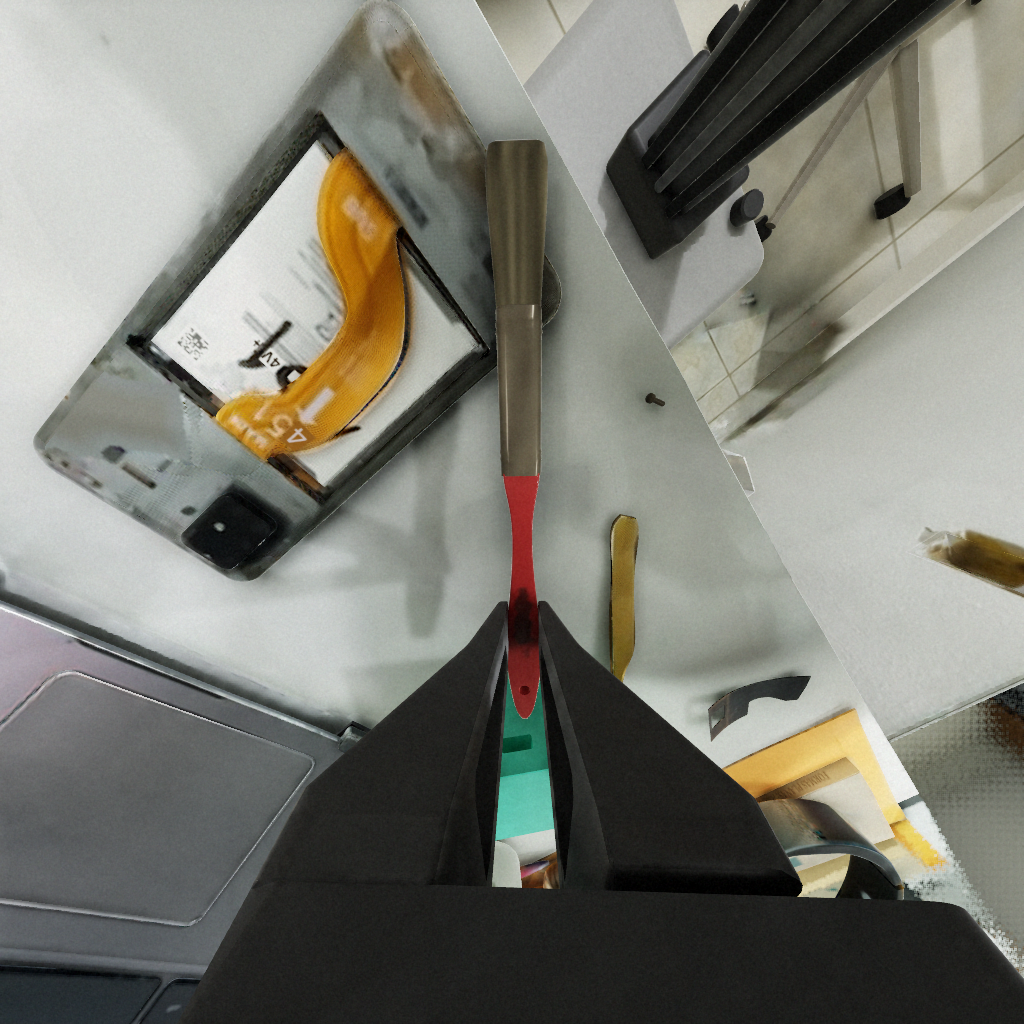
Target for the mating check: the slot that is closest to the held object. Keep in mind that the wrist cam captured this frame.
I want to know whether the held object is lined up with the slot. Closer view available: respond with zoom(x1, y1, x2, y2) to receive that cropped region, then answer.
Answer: zoom(420, 630, 610, 820)
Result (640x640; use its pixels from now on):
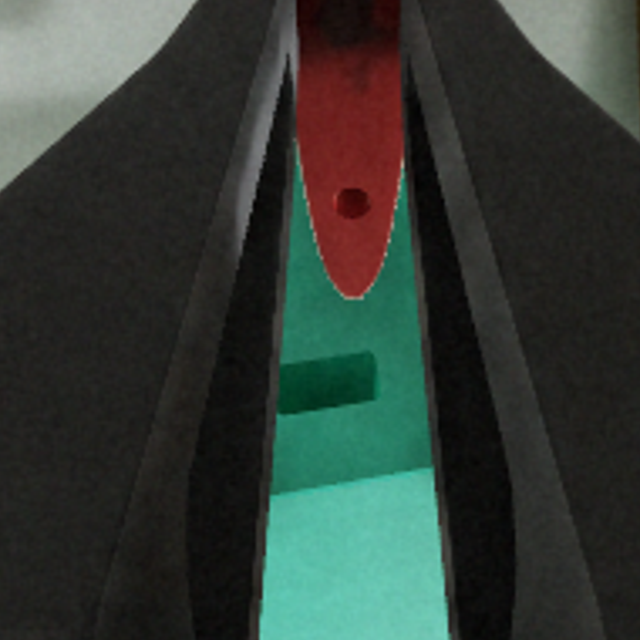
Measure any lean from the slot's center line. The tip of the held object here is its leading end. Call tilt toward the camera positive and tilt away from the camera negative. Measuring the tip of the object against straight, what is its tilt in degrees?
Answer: +7.9°
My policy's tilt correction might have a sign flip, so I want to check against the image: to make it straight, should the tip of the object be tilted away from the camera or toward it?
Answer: The tip should be tilted away from the camera.
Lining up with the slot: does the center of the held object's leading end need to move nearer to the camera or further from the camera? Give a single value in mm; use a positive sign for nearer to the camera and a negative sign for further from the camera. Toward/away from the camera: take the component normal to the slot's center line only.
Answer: 1.7
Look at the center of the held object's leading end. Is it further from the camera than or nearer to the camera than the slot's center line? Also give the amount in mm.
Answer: further, 1.7 mm
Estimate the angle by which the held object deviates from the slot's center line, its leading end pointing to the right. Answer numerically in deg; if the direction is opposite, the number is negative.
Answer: -0.2
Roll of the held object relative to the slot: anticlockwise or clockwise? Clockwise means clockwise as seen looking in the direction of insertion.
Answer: clockwise
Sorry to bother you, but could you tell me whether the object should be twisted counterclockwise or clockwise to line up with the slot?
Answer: Counterclockwise
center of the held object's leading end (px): [352, 282]
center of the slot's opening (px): [326, 382]
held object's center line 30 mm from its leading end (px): [349, 72]
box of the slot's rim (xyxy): [271, 350, 382, 417]
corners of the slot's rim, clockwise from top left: [271, 366], [374, 350], [382, 399], [275, 417]
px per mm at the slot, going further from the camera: 9.0
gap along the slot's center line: 16.5 mm
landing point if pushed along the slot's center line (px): [354, 367]
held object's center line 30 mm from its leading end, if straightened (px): [349, 102]
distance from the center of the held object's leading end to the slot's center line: 3.9 mm
